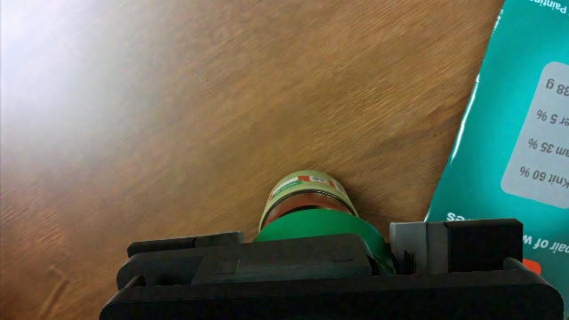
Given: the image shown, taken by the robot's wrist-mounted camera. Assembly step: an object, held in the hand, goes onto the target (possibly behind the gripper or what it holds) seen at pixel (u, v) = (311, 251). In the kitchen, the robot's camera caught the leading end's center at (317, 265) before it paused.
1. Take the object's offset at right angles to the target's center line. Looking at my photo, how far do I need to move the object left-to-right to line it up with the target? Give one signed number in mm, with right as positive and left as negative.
-3 mm
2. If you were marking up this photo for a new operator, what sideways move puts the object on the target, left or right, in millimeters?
Left, 3 mm
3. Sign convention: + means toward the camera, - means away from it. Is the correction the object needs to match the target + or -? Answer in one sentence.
The correction is -.
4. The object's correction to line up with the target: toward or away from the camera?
Away
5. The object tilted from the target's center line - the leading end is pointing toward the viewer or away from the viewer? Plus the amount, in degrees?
19.6° toward
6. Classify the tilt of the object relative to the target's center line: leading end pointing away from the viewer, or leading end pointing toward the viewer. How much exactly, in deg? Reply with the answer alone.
19.6° toward
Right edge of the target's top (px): (363, 247)
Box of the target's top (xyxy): [260, 202, 363, 298]
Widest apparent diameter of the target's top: 103 px
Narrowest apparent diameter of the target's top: 95 px
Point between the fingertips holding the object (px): (315, 240)
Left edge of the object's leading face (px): (247, 269)
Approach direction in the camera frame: [0.04, -0.18, 0.98]
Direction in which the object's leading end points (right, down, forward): [0.04, -0.50, 0.87]
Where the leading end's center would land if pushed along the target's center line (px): (314, 233)
